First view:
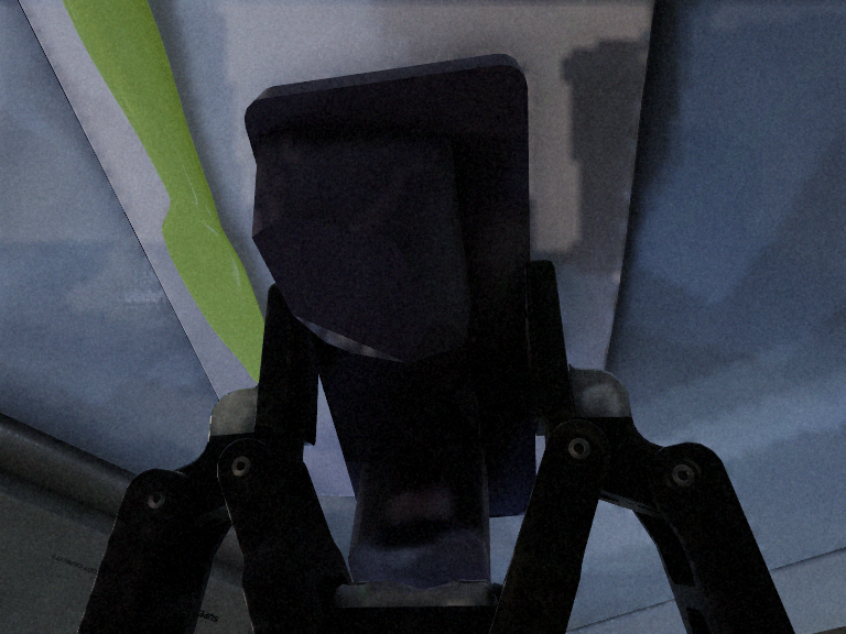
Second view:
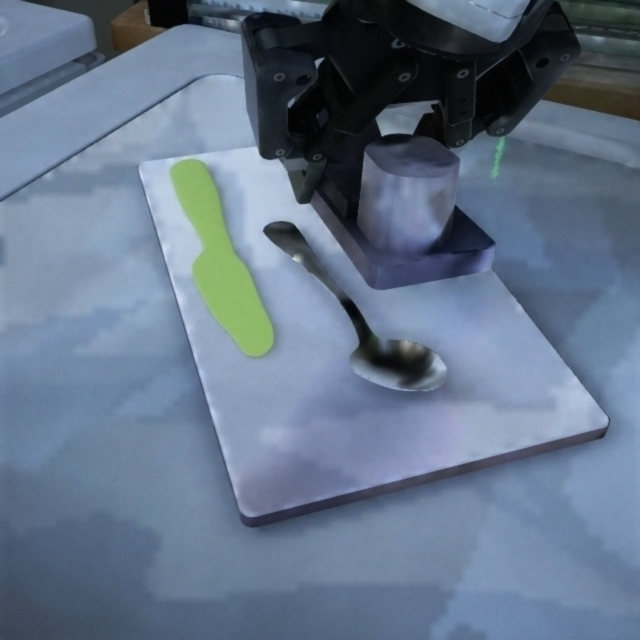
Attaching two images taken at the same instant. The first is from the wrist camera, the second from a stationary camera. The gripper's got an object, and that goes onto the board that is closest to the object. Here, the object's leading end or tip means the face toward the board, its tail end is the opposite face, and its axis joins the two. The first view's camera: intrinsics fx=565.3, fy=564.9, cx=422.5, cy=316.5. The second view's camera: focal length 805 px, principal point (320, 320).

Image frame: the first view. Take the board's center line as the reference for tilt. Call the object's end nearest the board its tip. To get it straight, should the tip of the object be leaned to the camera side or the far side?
Lean it 5° to the camera side.

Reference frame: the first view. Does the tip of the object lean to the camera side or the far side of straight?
It leans to the far side, by 5°.

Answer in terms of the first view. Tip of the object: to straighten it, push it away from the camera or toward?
Toward

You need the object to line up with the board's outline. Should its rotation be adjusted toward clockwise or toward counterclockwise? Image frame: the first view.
It should be adjusted toward clockwise.

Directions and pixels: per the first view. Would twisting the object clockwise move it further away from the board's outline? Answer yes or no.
No

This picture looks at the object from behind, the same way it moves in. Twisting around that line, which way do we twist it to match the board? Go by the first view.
Clockwise.

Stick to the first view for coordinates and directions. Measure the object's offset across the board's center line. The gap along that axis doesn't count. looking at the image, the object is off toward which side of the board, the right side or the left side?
the right side

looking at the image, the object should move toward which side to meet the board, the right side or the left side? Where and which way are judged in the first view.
the left side

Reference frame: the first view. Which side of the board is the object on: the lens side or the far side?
the lens side

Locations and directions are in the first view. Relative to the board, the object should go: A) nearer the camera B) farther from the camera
B

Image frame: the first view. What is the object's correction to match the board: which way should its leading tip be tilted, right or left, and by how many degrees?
Right, 3 degrees

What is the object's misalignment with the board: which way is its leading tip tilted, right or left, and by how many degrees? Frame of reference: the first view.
Left, 3 degrees

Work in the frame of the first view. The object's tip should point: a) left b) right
b
